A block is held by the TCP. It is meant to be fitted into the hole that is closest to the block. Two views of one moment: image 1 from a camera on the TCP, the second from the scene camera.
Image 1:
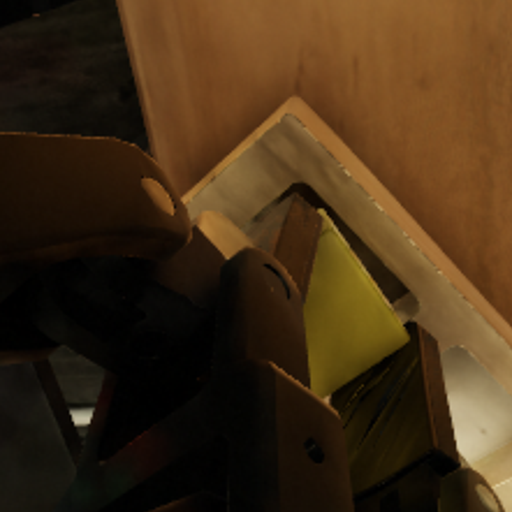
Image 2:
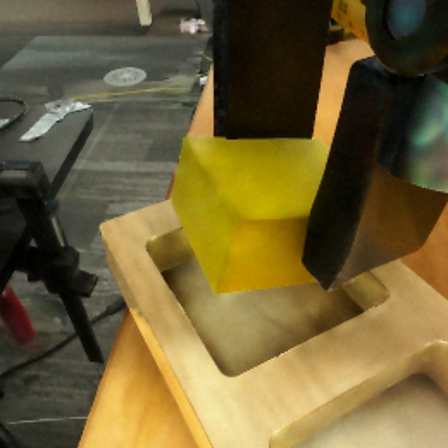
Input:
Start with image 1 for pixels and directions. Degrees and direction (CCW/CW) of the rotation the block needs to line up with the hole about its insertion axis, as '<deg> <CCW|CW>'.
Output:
8 CCW
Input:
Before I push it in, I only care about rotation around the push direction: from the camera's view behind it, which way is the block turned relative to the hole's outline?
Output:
Clockwise
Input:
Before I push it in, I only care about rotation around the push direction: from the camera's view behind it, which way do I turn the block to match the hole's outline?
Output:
Counterclockwise
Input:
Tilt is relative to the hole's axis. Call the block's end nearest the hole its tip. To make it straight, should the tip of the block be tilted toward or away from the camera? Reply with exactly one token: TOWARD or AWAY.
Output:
TOWARD
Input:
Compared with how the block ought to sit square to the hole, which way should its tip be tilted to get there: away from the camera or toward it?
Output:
Toward it
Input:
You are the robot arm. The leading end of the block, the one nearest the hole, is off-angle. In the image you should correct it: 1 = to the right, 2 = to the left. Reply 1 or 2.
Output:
1
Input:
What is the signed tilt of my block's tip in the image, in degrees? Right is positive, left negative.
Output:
-9°
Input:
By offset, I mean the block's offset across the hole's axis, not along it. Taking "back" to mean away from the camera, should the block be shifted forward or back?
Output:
back
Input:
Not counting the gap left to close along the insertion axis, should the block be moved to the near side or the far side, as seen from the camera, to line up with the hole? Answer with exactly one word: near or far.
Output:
far
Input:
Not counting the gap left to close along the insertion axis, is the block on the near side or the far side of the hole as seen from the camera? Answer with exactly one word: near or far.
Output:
near
